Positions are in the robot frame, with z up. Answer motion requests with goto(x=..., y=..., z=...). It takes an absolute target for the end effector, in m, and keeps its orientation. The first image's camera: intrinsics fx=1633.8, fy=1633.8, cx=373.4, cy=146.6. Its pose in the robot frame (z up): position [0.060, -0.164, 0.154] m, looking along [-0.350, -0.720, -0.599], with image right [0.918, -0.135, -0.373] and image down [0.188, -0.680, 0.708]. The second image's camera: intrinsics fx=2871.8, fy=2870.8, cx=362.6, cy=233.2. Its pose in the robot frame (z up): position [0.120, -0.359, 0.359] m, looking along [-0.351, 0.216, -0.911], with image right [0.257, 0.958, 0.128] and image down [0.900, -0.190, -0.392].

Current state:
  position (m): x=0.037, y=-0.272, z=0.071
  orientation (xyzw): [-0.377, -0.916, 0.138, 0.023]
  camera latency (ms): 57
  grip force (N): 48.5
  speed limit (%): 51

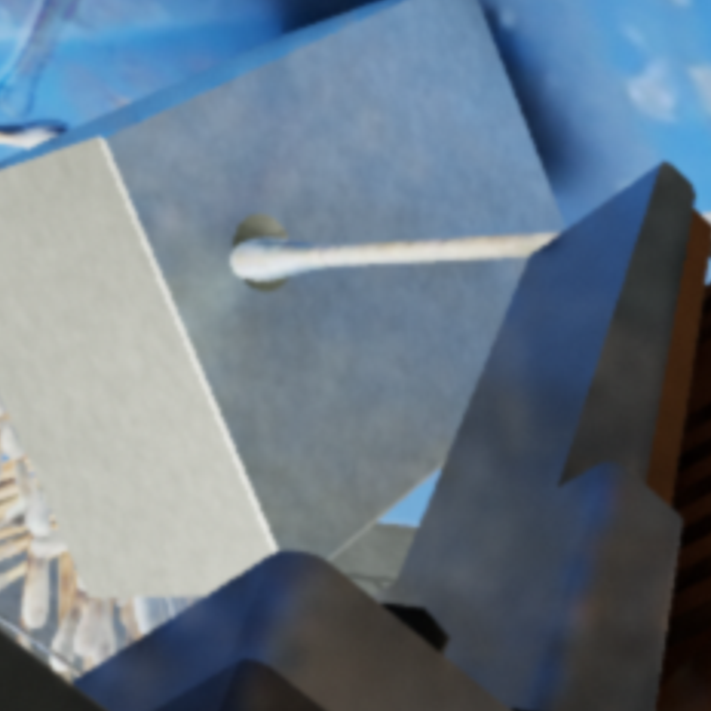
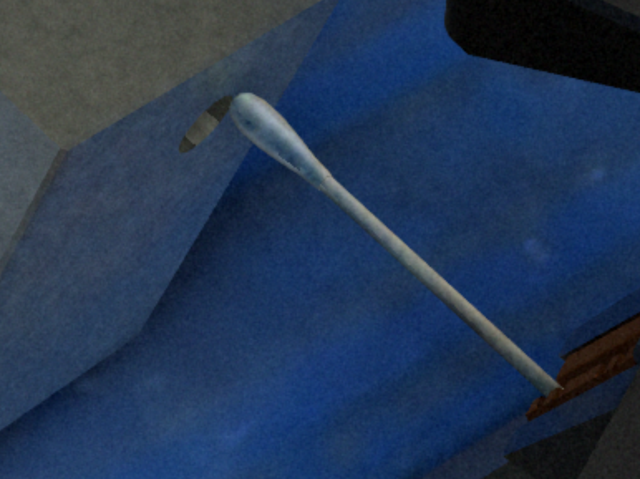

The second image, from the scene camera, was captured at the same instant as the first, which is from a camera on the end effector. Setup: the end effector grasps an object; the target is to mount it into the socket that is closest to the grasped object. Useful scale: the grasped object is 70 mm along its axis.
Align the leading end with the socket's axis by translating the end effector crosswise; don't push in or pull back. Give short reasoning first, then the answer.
Now at x=0.037, y=-0.272, z=0.071
Move by x=0.002, y=-0.003, z=-0.004
x: 0.037 + 0.002 = 0.039
y: -0.272 - 0.003 = -0.275
z: 0.071 - 0.004 = 0.067
=> goto(x=0.039, y=-0.275, z=0.067)
